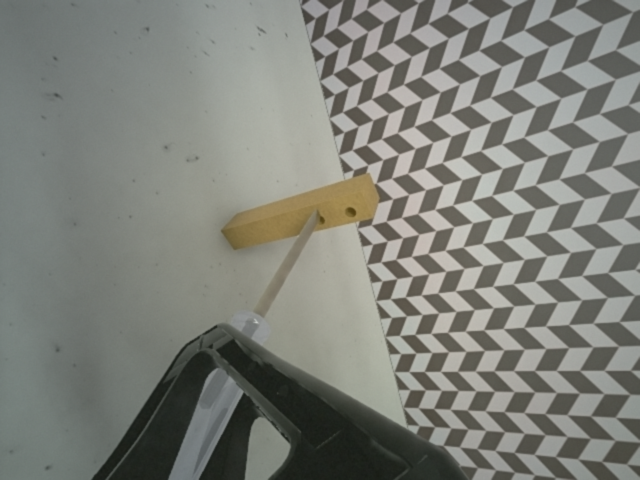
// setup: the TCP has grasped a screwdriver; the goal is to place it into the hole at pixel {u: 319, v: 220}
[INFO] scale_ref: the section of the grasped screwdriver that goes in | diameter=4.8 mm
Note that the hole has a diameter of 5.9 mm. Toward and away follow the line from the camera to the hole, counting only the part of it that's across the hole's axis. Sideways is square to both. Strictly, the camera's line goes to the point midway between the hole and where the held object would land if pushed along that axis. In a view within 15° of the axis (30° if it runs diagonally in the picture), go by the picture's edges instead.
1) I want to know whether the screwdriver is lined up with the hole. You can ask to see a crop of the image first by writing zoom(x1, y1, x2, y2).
zoom(270, 160, 370, 260)
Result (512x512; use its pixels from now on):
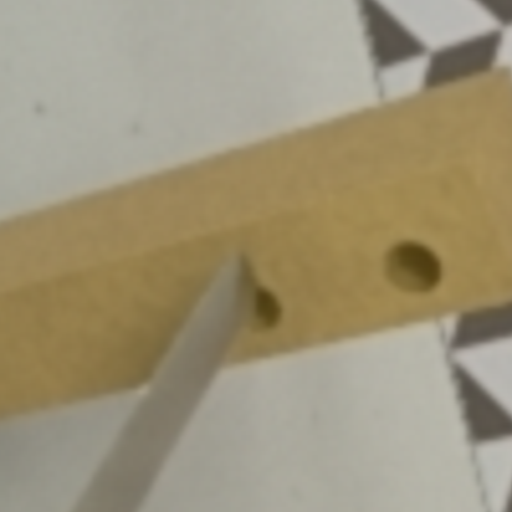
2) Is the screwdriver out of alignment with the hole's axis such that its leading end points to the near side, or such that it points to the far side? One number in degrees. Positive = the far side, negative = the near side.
0
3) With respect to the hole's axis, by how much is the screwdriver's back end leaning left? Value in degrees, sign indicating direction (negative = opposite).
0
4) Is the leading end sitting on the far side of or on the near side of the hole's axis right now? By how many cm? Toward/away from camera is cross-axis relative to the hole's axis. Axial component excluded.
near side, 0.6 cm
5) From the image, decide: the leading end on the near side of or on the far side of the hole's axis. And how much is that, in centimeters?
near side, 0.6 cm
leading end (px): x=248, y=268
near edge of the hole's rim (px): x=265, y=287
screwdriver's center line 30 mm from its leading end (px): x=139, y=453
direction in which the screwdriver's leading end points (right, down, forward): [0.31, -0.59, 0.75]
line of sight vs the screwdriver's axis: 37°
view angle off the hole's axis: 38°
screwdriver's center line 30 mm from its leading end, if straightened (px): x=140, y=452
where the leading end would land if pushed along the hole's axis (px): x=257, y=253
